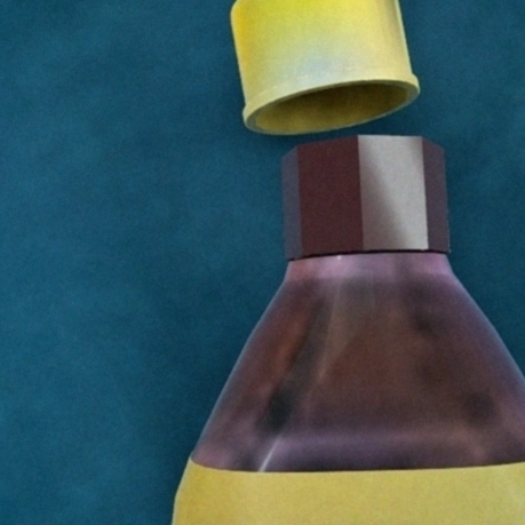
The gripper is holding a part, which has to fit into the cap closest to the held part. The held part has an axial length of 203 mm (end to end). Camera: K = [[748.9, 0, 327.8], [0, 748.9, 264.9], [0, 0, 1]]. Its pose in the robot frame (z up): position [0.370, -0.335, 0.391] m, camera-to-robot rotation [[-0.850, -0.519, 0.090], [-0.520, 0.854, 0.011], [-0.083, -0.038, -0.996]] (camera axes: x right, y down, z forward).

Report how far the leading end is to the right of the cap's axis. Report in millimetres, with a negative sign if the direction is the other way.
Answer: 3.7

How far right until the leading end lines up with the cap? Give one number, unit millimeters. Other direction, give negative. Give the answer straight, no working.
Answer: -3.7

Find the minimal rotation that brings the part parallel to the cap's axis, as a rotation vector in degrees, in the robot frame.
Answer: [-1, -1, 8]

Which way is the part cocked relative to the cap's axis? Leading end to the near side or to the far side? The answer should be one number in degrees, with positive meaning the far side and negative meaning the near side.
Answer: 1

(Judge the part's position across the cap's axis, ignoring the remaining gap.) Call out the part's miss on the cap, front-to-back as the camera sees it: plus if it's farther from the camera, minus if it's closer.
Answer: -11.8 mm

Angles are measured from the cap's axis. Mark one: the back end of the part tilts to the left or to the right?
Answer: left

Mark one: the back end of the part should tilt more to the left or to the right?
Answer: right
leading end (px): (361, 152)
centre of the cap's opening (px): (332, 109)
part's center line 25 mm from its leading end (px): (368, 302)
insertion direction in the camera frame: [-0.18, -0.98, 0.05]
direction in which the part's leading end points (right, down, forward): [-0.04, -1.00, 0.06]
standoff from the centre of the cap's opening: 11.1 mm
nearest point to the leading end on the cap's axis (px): (343, 168)
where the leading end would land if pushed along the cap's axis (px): (349, 88)
